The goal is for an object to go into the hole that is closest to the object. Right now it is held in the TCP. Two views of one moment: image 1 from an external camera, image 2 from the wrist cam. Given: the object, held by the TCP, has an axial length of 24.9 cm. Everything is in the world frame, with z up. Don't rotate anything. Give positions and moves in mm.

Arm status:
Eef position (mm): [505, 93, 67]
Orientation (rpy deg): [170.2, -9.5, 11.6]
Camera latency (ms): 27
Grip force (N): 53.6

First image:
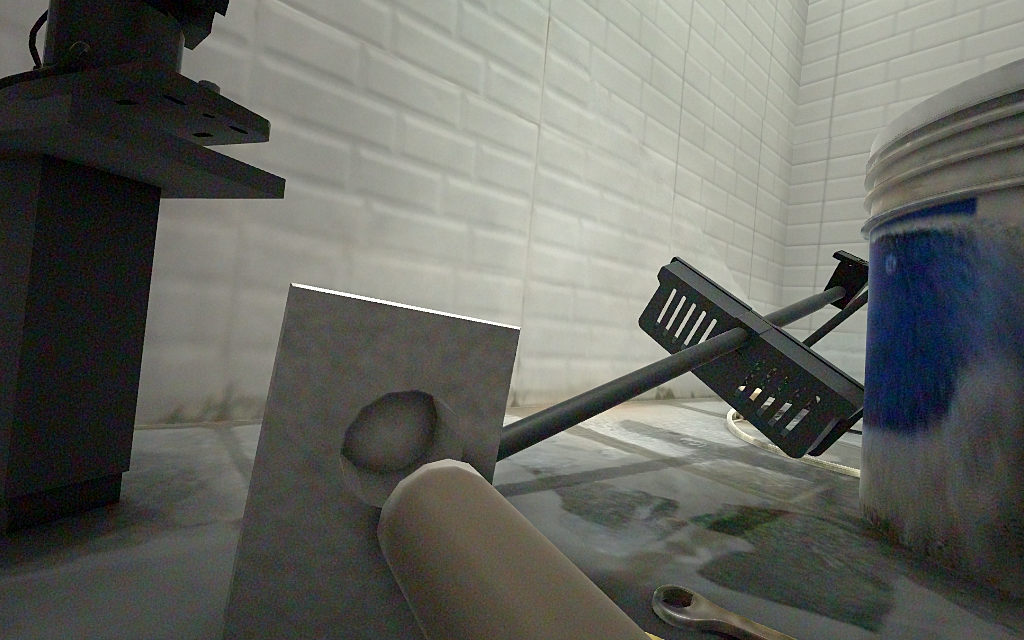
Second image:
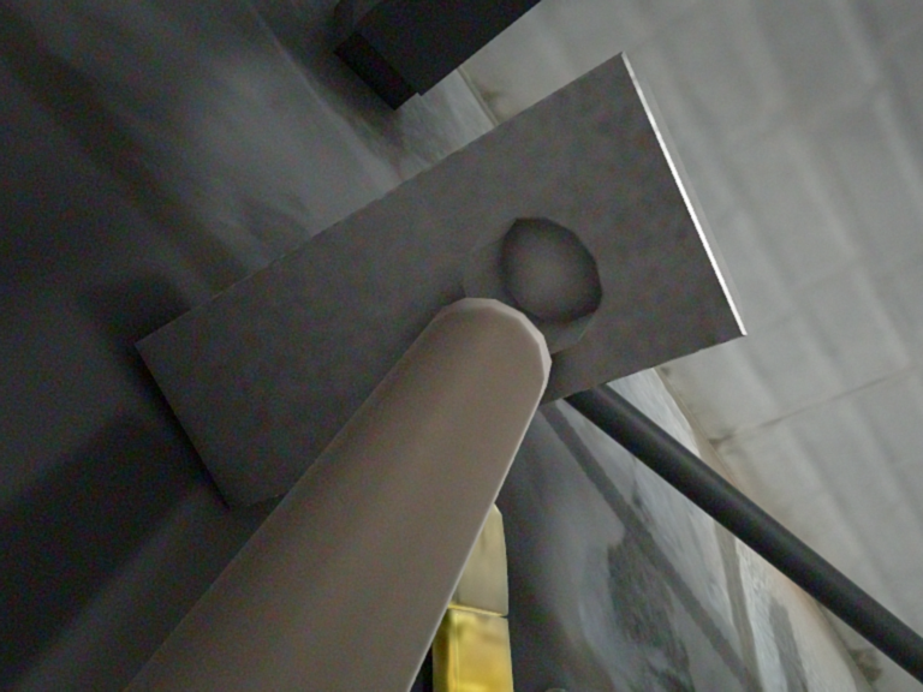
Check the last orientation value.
[170.2, -9.5, 11.6]
